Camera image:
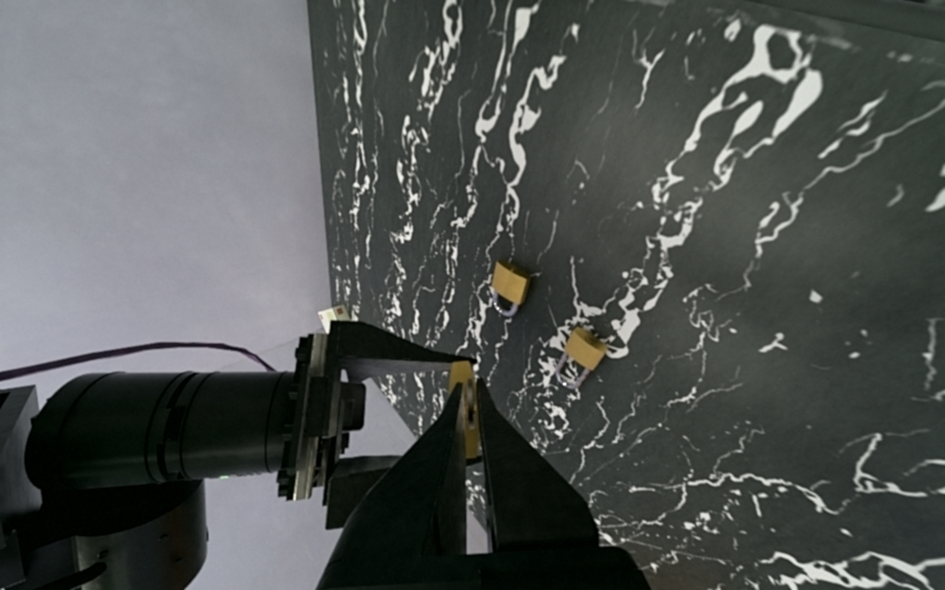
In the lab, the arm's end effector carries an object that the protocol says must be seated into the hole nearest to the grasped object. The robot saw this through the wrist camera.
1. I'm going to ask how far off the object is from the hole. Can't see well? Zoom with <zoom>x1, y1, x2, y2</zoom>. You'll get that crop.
<zoom>430, 360, 530, 460</zoom>
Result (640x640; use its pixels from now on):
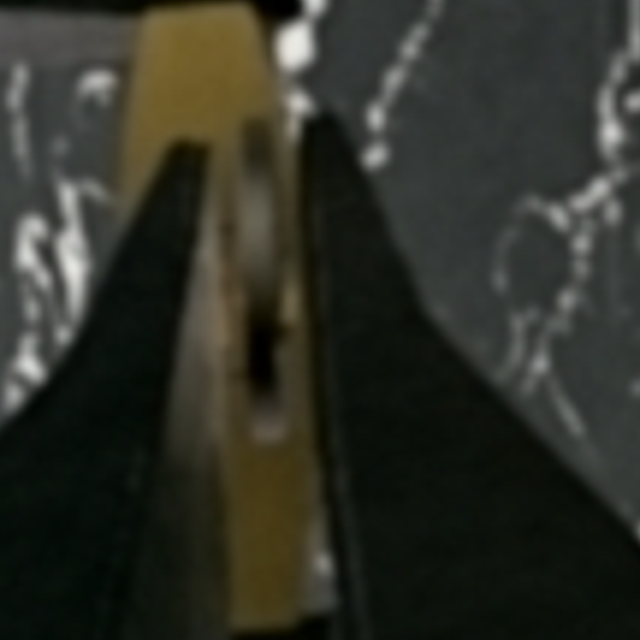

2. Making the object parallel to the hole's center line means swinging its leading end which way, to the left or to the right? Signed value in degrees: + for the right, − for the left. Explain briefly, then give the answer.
Leading end at [282, 295]
30 mm back along its center line: [265, 281]
If it were straight, that would be at [259, 269]
The difference has a component of 5.3 px to the right
At about 15.38 px/mm, that's 5.3 / 15.38 = 0.3 mm
Its tail end leans asin(0.3 / 30) = 1° that way, so its leading end points to the left
Final answer: 1

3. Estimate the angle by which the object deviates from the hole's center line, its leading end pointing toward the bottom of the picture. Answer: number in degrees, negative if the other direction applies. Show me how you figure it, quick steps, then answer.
Leading end at [282, 295]
30 mm back along its center line: [265, 281]
If it were straight, that would be at [259, 269]
The difference has a component of 11.9 px toward the bottom of the picture
At about 16.2 px/mm, that's 11.9 / 16.2 = 0.7 mm
Its tail end leans asin(0.7 / 30) = 1° that way, so its leading end points toward the top of the picture
Final answer: -1

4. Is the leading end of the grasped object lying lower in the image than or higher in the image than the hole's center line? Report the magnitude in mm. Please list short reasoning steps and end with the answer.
Leading end at [282, 295], hole at [217, 302]
Gap along the axis ≈ 3.6 mm
Pushed straight in, it lands at [284, 297]
Its miss has a component of 4.7 px toward the top of the picture
Scale that way ≈ 13.22 px/mm
Offset = 4.7 / 13.22 = 0.4 mm
Final answer: 0.4 mm higher

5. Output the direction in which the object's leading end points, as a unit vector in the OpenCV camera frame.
[0.04, 0.35, 0.94]

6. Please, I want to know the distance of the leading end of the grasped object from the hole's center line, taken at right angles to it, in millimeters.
5.4
